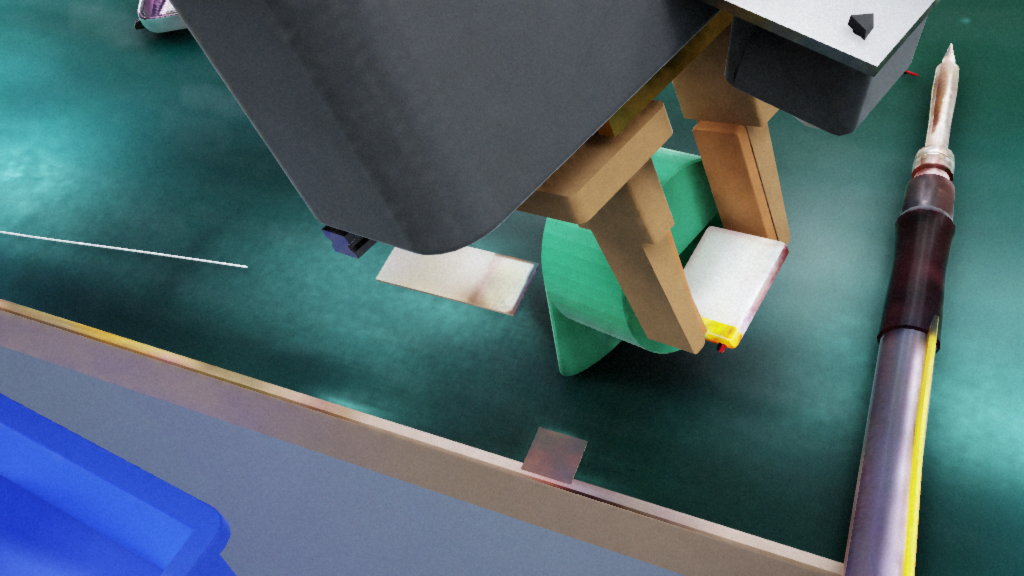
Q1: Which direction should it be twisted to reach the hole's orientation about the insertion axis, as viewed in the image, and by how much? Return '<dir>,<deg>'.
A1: clockwise,16
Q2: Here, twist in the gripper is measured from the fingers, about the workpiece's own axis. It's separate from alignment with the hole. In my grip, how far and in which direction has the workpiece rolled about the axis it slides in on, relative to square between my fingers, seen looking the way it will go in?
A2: 17° counterclockwise
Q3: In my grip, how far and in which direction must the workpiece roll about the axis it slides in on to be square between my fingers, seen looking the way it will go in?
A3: 17° clockwise
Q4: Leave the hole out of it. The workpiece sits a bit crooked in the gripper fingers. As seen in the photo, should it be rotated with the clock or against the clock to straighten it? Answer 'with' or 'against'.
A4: with
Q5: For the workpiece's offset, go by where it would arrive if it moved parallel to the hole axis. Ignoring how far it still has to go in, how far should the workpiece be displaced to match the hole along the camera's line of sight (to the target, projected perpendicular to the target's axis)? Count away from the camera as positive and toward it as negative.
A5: +1.3 mm
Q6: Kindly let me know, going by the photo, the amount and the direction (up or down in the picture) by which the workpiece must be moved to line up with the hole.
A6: Up, 4.1 mm
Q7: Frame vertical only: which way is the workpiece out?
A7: Toward the bottom
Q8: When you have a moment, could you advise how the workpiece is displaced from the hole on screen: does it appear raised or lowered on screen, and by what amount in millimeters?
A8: Lowered, 4.1 mm
